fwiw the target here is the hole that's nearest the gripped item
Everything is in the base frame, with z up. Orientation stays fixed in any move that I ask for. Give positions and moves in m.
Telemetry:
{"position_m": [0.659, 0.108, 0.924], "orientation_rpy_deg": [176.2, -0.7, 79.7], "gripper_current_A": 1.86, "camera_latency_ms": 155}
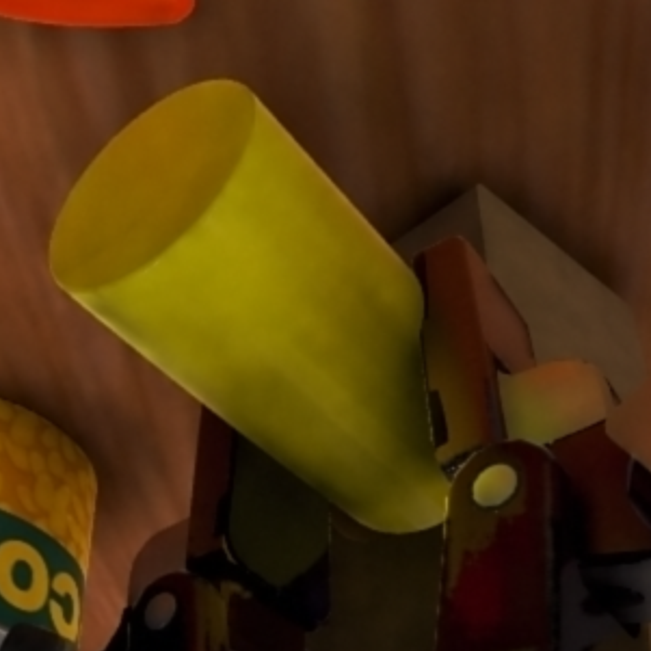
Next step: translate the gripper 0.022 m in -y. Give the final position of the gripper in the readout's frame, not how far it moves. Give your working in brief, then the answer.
Now at [0.659, 0.108, 0.924]
Move by [0.000, -0.022, 0.000]
x: 0.659 + 0.000 = 0.659
y: 0.108 - 0.022 = 0.086
z: 0.924 + 0.000 = 0.924
Answer: [0.659, 0.086, 0.924]
